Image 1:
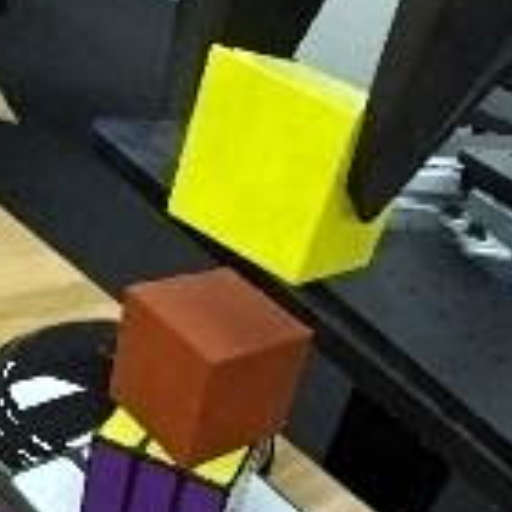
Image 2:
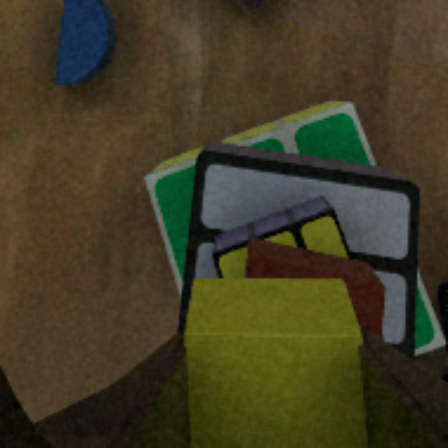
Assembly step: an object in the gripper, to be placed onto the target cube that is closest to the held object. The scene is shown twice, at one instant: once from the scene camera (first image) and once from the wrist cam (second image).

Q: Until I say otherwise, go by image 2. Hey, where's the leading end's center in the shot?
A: (272, 361)
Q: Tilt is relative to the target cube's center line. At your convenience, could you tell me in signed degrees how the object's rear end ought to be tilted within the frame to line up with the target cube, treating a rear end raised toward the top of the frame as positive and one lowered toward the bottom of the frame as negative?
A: +6.9°
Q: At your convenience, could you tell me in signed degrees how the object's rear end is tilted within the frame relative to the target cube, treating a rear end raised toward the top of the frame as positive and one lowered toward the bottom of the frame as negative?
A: -6.9°
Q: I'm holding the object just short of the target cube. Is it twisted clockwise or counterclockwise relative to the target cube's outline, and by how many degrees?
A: Counterclockwise, 11.2 degrees.
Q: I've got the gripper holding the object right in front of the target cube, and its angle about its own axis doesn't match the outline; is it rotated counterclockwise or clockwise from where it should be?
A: It's rotated 11.2° counterclockwise from where it should be.
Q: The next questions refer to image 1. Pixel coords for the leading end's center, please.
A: (271, 241)
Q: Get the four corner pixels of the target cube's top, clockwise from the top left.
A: (123, 284), (229, 265), (316, 332), (213, 362)
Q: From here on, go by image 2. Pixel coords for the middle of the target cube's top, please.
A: (309, 347)
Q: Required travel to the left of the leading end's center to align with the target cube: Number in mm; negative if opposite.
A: -7.2
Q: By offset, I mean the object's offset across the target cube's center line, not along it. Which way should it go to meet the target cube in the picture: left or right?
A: Right
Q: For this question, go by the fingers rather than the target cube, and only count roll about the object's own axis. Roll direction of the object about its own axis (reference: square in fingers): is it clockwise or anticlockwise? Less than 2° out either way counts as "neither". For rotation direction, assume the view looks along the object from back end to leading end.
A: neither
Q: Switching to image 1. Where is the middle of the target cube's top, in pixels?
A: (222, 309)
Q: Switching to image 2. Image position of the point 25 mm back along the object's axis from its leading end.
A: (277, 434)
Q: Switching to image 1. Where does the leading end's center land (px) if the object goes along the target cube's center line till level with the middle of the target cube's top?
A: (246, 330)
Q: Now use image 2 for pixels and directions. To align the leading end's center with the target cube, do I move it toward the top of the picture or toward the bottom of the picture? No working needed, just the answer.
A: Down
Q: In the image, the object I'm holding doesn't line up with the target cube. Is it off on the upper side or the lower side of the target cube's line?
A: upper
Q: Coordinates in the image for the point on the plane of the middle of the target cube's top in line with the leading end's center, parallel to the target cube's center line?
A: (269, 335)
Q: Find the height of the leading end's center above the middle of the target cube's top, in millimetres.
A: 17.9 mm
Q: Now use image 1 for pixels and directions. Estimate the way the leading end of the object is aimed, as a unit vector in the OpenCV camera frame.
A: [-0.34, 0.81, 0.47]
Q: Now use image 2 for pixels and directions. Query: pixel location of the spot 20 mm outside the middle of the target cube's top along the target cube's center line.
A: (317, 379)
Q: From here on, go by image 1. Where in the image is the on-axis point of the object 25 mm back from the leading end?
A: (324, 88)
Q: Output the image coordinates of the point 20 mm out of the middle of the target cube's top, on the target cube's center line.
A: (247, 208)
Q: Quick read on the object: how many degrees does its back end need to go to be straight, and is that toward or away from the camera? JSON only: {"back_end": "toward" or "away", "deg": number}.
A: {"back_end": "toward", "deg": 5.7}
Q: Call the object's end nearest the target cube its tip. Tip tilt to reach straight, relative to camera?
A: 5.7° away from the camera.
